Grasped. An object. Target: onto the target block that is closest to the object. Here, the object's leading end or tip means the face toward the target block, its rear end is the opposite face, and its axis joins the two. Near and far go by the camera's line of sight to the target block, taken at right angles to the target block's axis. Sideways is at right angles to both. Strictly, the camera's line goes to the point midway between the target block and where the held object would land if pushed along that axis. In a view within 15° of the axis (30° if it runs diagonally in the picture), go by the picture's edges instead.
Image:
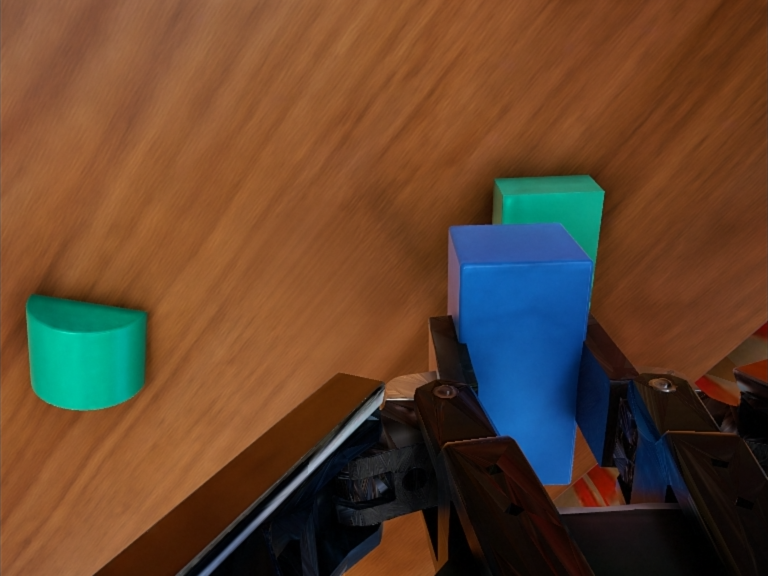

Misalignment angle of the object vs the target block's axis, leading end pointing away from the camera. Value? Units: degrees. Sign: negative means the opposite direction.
5.6
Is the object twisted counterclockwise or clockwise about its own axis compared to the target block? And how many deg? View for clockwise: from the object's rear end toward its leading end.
0.8 degrees clockwise
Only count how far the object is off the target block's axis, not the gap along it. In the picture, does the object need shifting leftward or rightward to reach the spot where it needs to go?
It needs shifting rightward.
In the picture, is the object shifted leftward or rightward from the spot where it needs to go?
It's shifted leftward.
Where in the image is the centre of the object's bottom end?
[499, 328]
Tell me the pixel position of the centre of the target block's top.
[545, 290]
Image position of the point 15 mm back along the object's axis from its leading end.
[510, 354]
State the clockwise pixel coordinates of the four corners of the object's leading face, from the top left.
[448, 224], [561, 221], [545, 419], [445, 422]
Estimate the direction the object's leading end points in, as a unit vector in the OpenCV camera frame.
[-0.01, -0.38, 0.93]
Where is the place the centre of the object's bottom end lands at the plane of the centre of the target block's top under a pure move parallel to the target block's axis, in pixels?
[489, 296]
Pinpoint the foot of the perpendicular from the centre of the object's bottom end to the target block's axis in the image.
[560, 321]
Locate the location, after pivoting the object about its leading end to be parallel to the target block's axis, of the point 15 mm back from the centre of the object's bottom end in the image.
[510, 359]
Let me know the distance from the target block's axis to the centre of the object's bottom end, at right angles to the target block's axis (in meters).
0.0166
